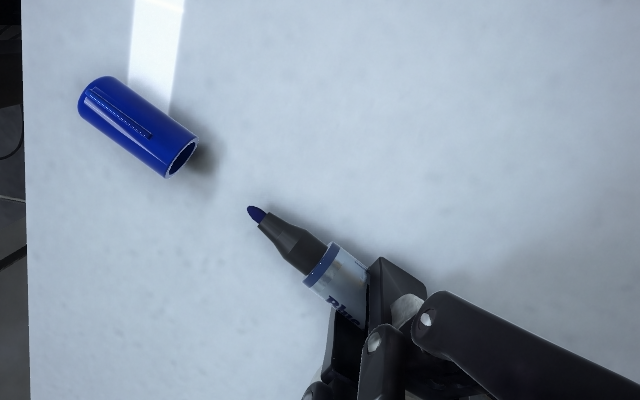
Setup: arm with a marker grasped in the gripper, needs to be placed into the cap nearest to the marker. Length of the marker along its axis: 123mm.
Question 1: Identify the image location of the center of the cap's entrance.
(182, 158)
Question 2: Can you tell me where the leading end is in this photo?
(247, 206)
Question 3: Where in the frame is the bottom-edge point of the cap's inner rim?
(169, 174)
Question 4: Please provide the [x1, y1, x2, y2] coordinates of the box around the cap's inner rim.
[168, 142, 195, 174]
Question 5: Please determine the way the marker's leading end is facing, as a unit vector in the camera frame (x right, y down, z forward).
[-0.78, -0.62, -0.03]
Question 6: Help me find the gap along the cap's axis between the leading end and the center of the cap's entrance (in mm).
26.8
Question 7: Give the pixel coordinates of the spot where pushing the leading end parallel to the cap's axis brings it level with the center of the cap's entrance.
(183, 160)
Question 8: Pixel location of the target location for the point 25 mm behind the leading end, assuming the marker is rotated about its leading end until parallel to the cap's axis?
(304, 248)
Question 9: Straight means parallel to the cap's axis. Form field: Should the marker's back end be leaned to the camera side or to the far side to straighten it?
The back end should be leaned 4° to the far side.
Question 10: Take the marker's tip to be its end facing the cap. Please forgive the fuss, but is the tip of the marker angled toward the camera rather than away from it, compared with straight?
No
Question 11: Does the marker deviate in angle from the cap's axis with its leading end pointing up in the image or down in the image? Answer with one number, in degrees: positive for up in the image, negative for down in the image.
2
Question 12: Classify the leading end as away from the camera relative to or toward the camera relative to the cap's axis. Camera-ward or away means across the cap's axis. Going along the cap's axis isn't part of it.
Away
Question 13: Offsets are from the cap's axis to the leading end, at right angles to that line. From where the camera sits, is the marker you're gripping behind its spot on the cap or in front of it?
Behind
